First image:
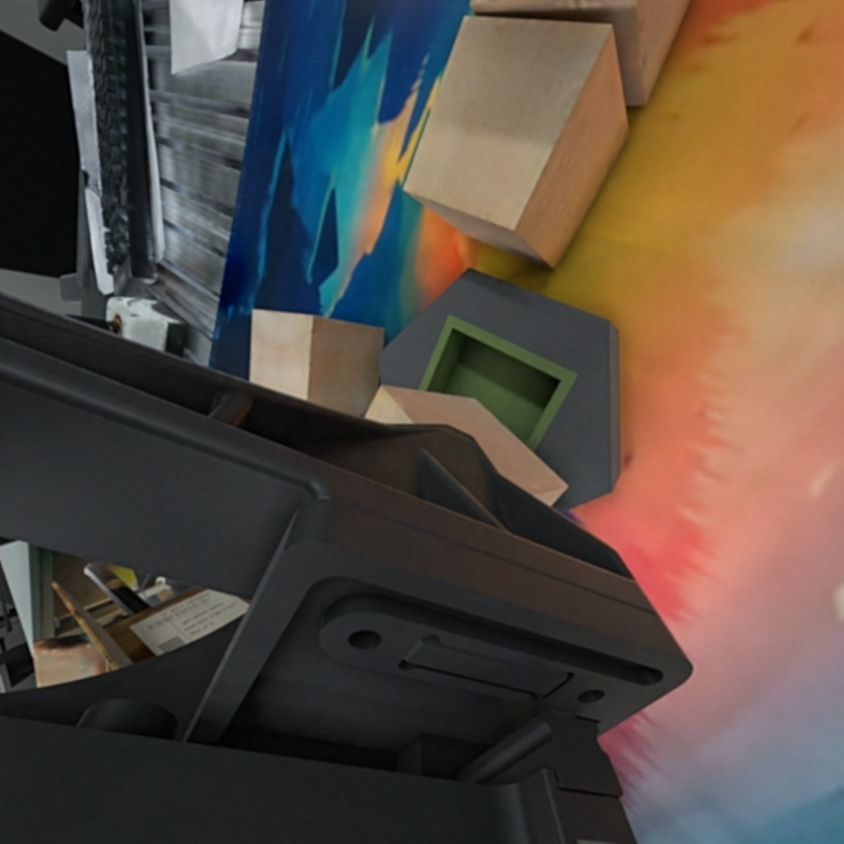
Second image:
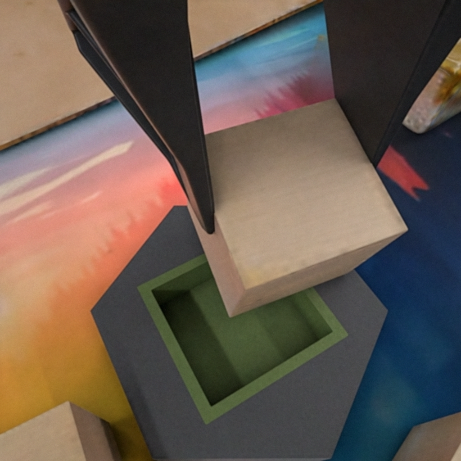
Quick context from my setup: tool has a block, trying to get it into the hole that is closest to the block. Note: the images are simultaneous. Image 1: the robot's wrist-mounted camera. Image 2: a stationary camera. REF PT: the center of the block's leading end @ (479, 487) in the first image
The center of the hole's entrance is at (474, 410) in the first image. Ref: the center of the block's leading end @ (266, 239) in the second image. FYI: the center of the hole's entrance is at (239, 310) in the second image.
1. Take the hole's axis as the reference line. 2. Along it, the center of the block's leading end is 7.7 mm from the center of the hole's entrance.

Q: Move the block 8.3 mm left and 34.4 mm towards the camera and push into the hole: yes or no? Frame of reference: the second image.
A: No. Swing the block's rear end 6° left and 11° away from the camera, pivoting on its leading end. Roll it 9° counterclockwise, as seen from its rear end. Then make that move, and push it straight in.

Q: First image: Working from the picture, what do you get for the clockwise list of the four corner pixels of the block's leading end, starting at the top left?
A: (475, 398), (569, 486), (483, 580), (416, 488)

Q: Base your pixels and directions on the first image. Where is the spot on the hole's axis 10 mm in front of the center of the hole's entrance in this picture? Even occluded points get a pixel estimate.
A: (464, 412)

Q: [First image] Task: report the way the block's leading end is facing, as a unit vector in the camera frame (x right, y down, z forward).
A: [0.69, 0.04, 0.72]

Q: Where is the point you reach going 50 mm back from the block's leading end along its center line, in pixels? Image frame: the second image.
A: (289, 193)

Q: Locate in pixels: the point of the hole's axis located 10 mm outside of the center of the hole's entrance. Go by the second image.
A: (240, 301)

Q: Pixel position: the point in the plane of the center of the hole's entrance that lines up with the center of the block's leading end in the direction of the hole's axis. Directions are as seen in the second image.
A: (265, 247)

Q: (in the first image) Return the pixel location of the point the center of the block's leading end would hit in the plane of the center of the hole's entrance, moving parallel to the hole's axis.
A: (486, 483)

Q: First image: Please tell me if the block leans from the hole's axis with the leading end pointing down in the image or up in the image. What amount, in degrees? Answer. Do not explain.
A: Down, 10°

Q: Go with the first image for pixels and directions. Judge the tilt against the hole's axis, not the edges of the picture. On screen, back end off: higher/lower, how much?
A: Higher, 10°
